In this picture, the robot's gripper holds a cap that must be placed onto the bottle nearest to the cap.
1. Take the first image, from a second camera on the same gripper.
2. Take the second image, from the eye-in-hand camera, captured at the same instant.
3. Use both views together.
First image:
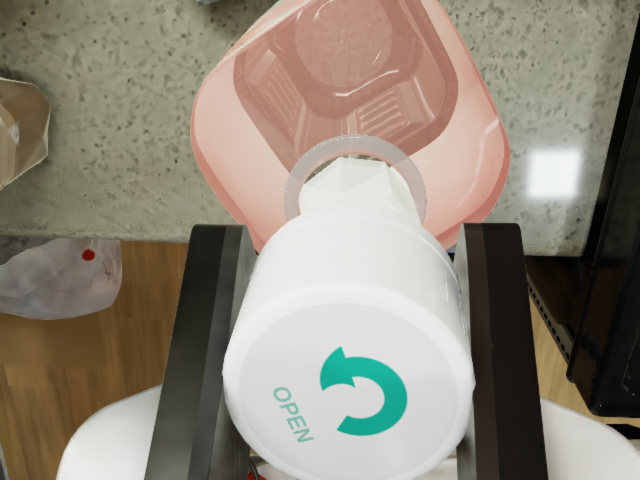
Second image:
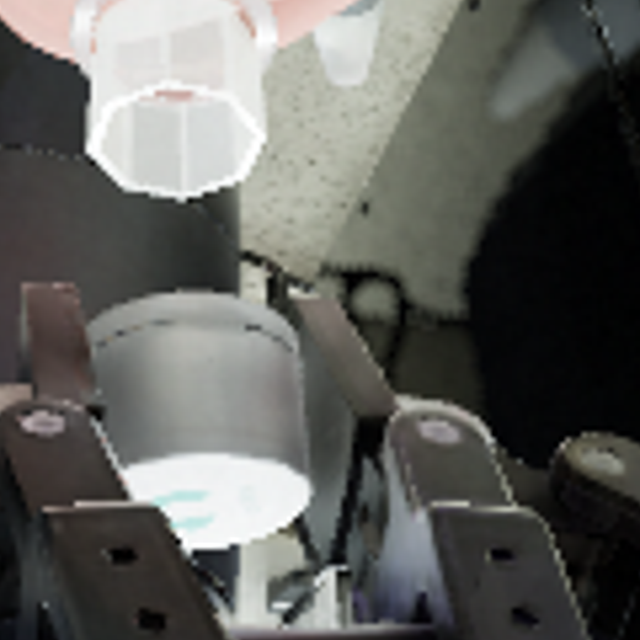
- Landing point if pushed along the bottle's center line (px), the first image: [350, 216]
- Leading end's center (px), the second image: [183, 353]
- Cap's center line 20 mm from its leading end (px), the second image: [194, 486]
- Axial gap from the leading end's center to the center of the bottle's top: 32.2 mm
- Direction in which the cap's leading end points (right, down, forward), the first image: [0.09, -0.42, 0.90]
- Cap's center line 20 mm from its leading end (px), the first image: [347, 383]
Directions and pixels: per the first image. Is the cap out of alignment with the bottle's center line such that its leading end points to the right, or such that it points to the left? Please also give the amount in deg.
Right, 4°
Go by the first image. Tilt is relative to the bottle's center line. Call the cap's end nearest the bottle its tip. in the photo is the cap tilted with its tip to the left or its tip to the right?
right
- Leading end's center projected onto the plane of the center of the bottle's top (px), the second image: [180, 173]
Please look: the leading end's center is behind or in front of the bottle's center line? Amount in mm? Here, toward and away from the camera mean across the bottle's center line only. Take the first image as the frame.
In front, 6.8 mm
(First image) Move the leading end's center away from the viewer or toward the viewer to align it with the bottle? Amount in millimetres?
Away, 6.8 mm
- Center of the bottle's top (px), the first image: [359, 247]
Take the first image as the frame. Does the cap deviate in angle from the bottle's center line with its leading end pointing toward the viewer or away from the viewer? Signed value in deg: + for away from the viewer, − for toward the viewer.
0
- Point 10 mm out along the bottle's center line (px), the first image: [360, 271]
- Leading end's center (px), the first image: [354, 300]
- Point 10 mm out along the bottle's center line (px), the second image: [177, 195]
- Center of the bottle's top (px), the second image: [176, 142]
